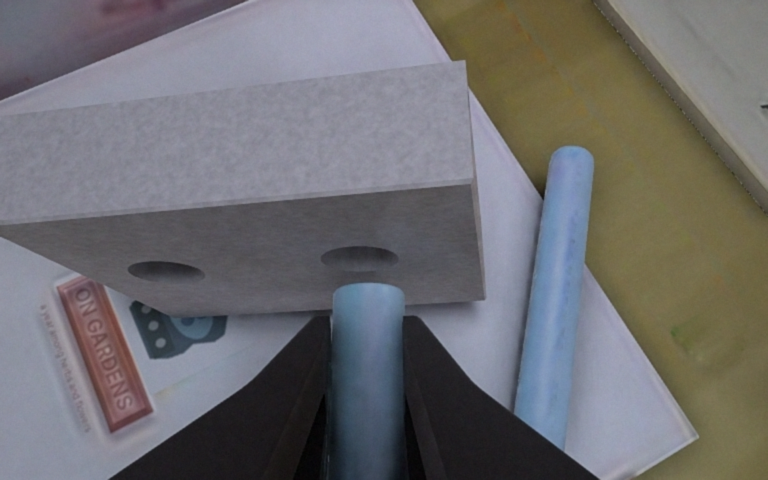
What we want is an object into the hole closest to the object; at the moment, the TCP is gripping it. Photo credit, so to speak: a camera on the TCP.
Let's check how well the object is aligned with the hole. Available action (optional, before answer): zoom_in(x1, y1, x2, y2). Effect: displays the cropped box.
zoom_in(190, 120, 550, 480)
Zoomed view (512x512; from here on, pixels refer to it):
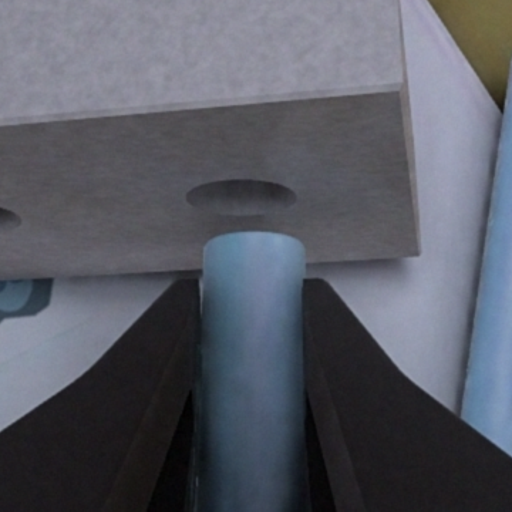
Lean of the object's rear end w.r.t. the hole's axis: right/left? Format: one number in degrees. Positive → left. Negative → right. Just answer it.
+1
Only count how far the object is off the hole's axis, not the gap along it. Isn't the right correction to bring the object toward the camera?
Yes
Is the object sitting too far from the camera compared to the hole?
Yes
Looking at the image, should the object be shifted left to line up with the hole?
Yes
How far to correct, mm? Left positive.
2 mm
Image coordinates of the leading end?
(254, 245)
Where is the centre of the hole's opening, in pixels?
(241, 198)
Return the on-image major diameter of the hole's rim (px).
111 px
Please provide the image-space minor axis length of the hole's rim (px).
36 px
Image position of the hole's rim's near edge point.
(241, 179)
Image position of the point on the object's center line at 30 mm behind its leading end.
(253, 478)
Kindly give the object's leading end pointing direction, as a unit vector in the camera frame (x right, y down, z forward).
[0.00, -0.93, 0.36]
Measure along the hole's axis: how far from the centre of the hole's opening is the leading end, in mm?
5 mm
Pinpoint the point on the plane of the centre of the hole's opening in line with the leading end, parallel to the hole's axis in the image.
(254, 208)
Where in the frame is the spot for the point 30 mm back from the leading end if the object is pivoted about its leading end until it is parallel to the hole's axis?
(255, 478)
